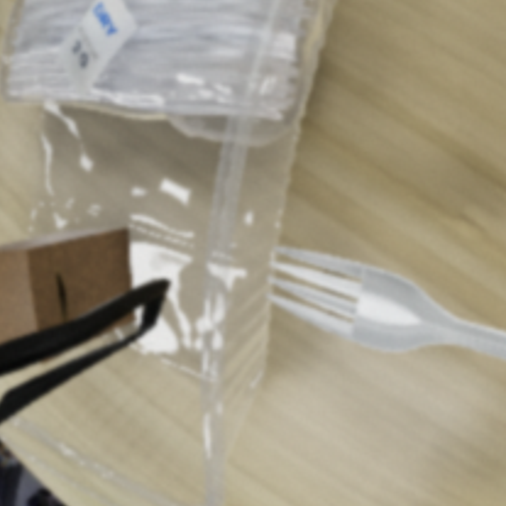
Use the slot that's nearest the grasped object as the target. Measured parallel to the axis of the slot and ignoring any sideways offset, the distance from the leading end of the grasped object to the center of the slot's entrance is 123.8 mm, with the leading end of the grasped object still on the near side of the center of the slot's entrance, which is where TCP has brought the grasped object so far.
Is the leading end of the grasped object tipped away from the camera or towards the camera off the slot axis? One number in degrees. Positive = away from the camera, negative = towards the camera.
2
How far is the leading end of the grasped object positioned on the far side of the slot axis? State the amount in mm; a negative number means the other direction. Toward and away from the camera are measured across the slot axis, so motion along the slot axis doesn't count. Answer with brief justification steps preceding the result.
Leading end at (268, 270), slot at (63, 300)
Gap along the axis ≈ 123.8 mm
Pushed straight in, it lands at (49, 268)
Its miss has a component of 15.1 px towards the camera
Scale that way ≈ 1.49 px/mm
Offset = 15.1 / 1.49 = 10.1 mm
=> -10.1
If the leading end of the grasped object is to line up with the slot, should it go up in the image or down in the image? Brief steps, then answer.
Leading end at (268, 270), slot at (63, 300)
Gap along the axis ≈ 123.8 mm
Pushed straight in, it lands at (49, 268)
Its miss has a component of 31.8 px up in the image
Scale that way ≈ 2.2 px/mm
Offset = 31.8 / 2.2 = 14.5 mm
=> Down
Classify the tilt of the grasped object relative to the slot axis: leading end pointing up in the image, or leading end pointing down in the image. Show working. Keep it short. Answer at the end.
Leading end at (268, 270)
50 mm back along its center line: (398, 314)
If it were straight, that would be at (406, 275)
The difference has a component of 39.0 px down in the image
At about 3.11 px/mm, that's 39.0 / 3.11 = 12.5 mm
Its rear end leans asin(12.5 / 50) = 14° that way, so its leading end points up in the image
=> Up
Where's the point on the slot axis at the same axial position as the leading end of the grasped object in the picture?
(278, 312)
